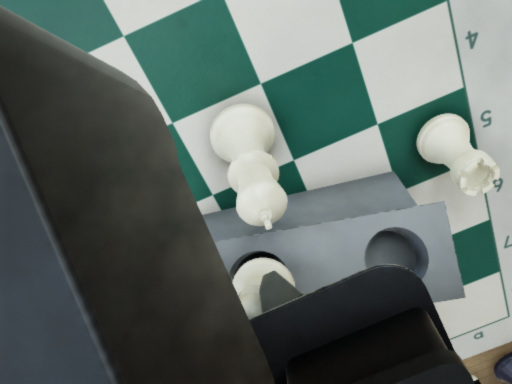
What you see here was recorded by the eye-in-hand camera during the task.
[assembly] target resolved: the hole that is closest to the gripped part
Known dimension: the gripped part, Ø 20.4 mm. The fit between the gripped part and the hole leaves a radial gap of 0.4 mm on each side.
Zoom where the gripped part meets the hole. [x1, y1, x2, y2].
[190, 230, 330, 370]
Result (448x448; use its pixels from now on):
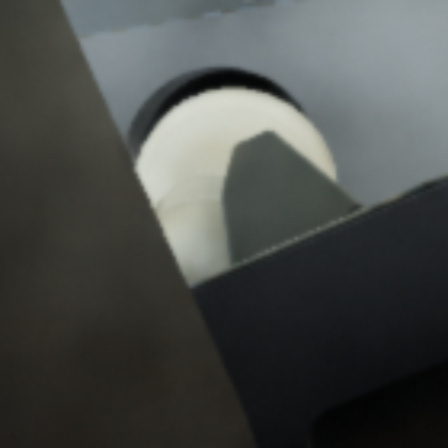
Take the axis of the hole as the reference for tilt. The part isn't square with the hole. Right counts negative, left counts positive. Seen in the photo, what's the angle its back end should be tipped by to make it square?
-3°
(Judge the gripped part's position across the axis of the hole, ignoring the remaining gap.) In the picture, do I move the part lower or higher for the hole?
Move it higher in the picture.
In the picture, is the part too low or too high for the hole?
It's too low in the picture.
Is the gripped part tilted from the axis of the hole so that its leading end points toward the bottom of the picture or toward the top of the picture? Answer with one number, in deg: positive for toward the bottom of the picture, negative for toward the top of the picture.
-12
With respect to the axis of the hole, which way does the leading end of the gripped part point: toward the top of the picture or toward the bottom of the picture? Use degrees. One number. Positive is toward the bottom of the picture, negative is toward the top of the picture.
-12
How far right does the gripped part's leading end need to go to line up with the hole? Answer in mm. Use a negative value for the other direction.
-2.2
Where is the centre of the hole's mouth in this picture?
(220, 167)
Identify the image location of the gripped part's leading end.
(237, 185)
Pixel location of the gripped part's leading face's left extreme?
(138, 183)
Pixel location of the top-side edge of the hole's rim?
(220, 66)
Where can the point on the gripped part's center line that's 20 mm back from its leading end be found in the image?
(212, 242)
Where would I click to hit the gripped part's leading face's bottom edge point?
(239, 283)
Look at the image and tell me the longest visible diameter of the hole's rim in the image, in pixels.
203 px
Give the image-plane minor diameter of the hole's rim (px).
199 px
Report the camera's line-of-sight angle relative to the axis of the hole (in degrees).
4°
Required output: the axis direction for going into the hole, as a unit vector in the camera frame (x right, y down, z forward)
[0.07, 0.13, 0.99]
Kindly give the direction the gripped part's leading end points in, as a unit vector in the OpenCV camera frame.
[0.12, -0.09, 0.99]
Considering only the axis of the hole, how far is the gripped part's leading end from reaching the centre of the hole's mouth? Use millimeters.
Unclear when looking along the axis: probably 5 to 25 mm. A look from the side would settle it.
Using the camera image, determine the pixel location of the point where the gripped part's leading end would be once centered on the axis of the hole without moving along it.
(216, 169)
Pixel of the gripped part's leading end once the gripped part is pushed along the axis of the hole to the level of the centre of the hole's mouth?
(241, 182)
